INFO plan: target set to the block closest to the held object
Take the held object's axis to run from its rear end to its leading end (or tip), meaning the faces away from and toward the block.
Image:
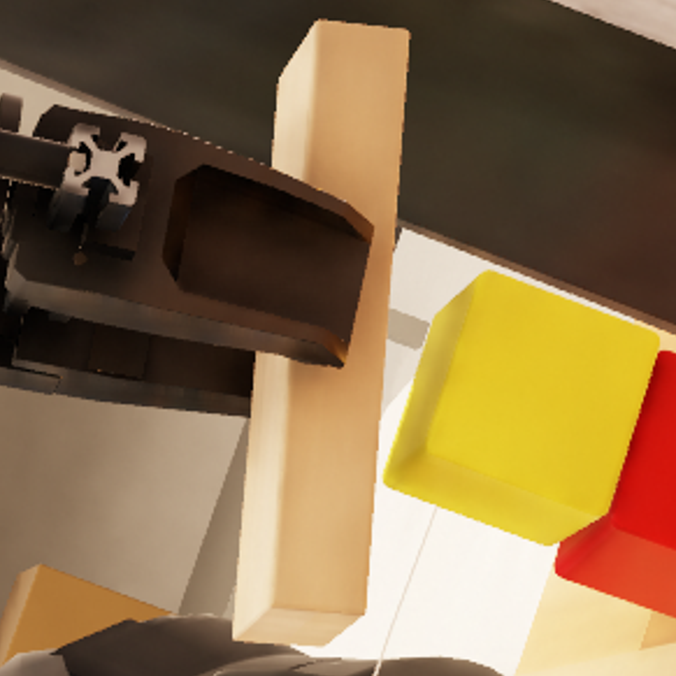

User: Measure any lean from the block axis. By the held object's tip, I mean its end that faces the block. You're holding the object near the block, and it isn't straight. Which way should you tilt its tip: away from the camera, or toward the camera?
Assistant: toward

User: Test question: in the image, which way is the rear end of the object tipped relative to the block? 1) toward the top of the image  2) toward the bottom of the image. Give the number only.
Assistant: 2

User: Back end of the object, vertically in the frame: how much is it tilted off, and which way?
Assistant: 13.2°, down

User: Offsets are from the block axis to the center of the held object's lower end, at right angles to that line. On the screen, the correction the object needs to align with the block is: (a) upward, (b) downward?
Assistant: (b) downward

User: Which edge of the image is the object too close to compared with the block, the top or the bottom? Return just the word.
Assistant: top
